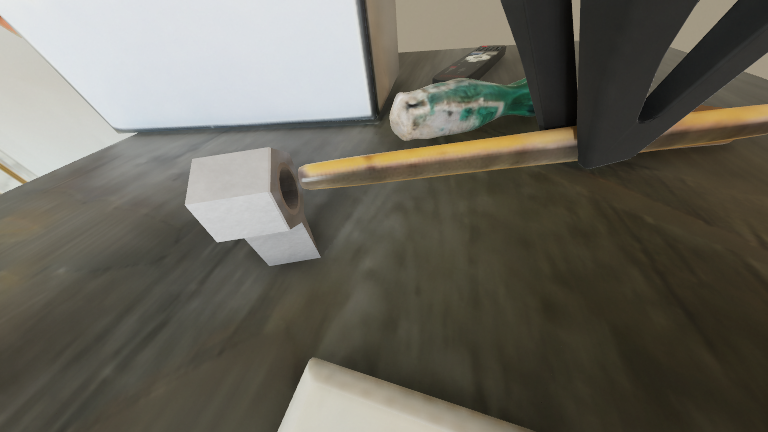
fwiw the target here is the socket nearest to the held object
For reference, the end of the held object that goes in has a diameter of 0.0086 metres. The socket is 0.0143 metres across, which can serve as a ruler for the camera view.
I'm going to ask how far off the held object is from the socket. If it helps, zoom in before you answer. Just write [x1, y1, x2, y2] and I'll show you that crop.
[190, 40, 430, 280]
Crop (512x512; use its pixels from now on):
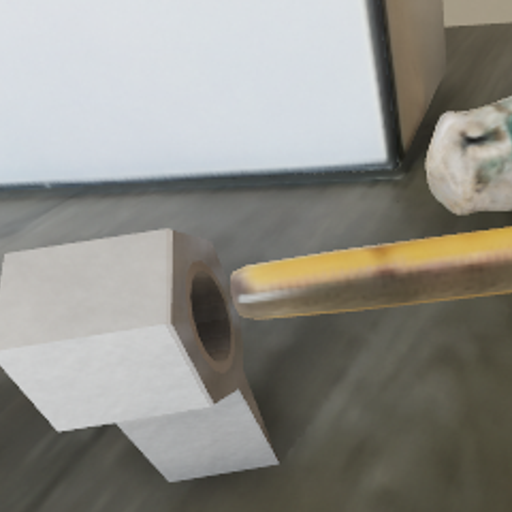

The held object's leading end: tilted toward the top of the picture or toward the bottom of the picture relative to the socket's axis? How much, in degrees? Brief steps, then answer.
Leading end at [238, 294]
30 mm back along its center line: [447, 268]
If it were straight, that would be at [447, 261]
The difference has a component of 6.5 px toward the bottom of the picture
At about 7.12 px/mm, that's 6.5 / 7.12 = 0.9 mm
Its tail end leans asin(0.9 / 30) = 2° that way, so its leading end points toward the top of the picture
Answer: Up, 2 degrees

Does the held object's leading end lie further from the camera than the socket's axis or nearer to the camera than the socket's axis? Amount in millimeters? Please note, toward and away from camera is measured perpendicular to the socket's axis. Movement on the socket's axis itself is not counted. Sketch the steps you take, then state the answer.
Leading end at [238, 294], socket at [212, 317]
Gap along the axis ≈ 6.5 mm
Pushed straight in, it lands at [192, 301]
Its miss has a component of 15.9 px nearer to the camera
Scale that way ≈ 2.61 px/mm
Offset = 15.9 / 2.61 = 6.1 mm
Answer: Nearer, 6.1 mm

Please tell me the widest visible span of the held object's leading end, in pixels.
53 px

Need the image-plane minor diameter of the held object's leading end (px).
15 px

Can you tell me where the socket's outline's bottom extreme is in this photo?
[223, 363]

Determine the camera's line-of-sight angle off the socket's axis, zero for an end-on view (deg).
70 degrees

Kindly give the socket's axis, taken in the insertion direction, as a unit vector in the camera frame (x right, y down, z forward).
[-0.99, 0.16, -0.02]
